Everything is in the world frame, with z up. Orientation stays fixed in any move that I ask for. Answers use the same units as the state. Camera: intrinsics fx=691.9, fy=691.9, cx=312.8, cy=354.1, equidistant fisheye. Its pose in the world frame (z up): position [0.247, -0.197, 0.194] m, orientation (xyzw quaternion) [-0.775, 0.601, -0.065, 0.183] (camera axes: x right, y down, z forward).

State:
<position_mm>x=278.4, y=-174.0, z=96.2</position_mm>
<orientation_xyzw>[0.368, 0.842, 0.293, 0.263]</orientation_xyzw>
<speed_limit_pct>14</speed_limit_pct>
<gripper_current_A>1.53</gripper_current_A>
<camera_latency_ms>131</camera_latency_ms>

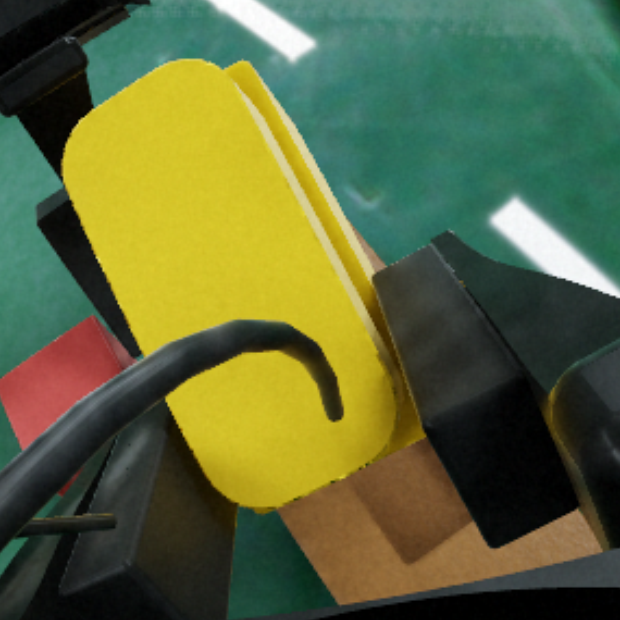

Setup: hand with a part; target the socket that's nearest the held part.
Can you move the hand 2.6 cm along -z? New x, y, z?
x=278.4, y=-174.0, z=70.2

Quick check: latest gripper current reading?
1.53 A
